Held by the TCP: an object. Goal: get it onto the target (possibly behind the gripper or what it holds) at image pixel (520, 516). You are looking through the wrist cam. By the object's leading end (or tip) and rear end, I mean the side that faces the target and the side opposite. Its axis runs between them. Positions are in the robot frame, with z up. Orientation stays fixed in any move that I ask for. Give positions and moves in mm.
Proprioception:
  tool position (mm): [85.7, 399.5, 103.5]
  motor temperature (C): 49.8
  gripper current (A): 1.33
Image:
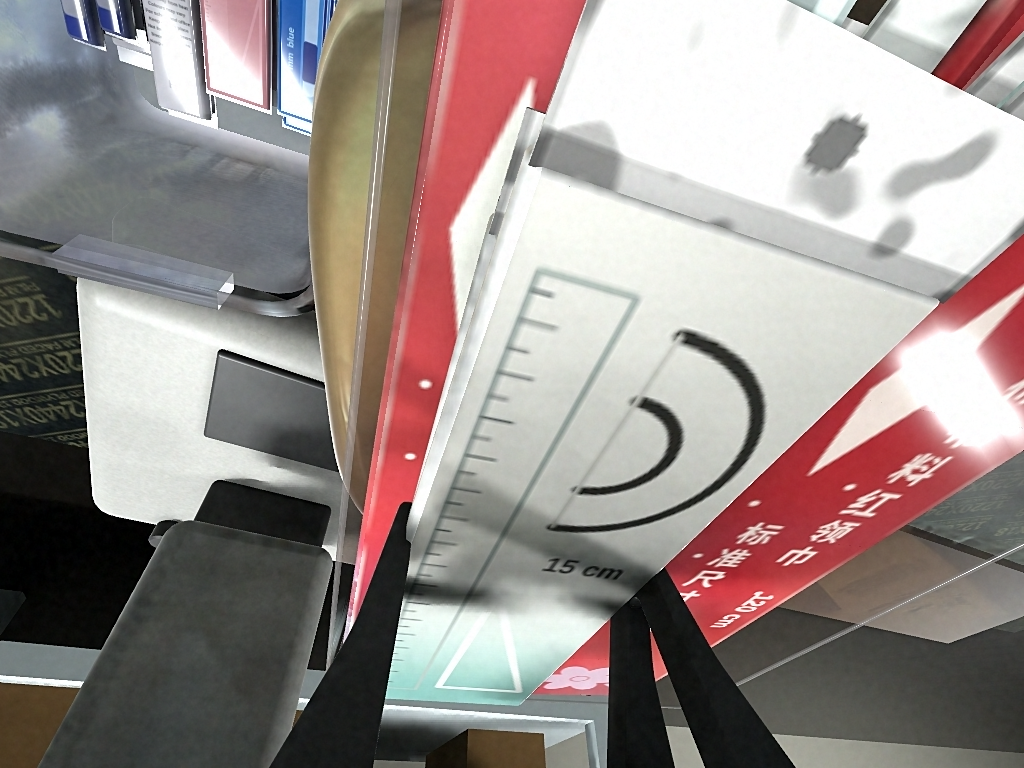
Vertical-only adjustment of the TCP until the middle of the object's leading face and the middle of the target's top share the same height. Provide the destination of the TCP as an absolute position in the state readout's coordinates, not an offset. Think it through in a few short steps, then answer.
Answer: Now at [85.7, 399.5, 103.5]
Move by [0.0, 0.0, -15.5]
x: 85.7 + 0.0 = 85.7
y: 399.5 + 0.0 = 399.5
z: 103.5 - 15.5 = 88.0
Answer: [85.7, 399.5, 88.0]
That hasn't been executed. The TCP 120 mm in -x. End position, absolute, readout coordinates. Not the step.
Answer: [-34.3, 399.5, 103.5]
